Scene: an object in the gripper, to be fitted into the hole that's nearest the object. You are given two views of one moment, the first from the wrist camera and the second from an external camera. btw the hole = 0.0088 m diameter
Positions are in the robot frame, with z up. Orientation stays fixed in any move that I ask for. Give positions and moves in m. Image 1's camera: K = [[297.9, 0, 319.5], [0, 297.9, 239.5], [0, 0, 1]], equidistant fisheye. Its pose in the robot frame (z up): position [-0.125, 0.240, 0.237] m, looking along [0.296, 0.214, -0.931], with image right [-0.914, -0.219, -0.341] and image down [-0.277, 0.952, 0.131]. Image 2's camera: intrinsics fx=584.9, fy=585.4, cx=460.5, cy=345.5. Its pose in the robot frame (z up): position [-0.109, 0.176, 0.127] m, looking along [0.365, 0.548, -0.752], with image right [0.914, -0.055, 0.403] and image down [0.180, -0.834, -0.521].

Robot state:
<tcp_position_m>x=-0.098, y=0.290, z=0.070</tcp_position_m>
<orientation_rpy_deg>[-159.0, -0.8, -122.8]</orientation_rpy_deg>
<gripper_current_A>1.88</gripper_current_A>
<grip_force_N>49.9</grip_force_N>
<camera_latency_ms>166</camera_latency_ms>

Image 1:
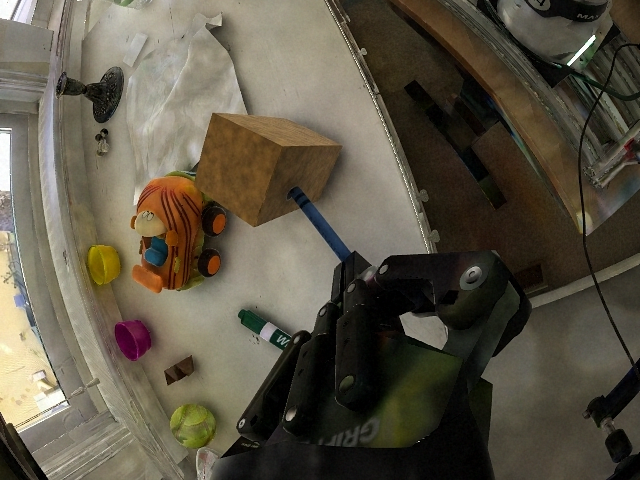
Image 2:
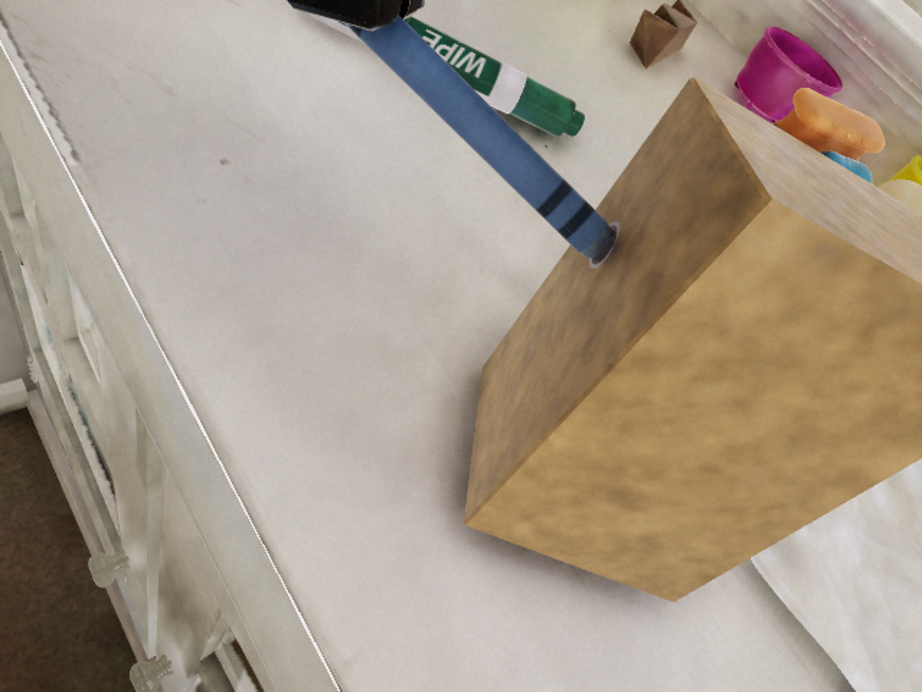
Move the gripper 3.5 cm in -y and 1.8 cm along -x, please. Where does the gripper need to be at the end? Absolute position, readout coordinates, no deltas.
x=-0.116, y=0.255, z=0.070
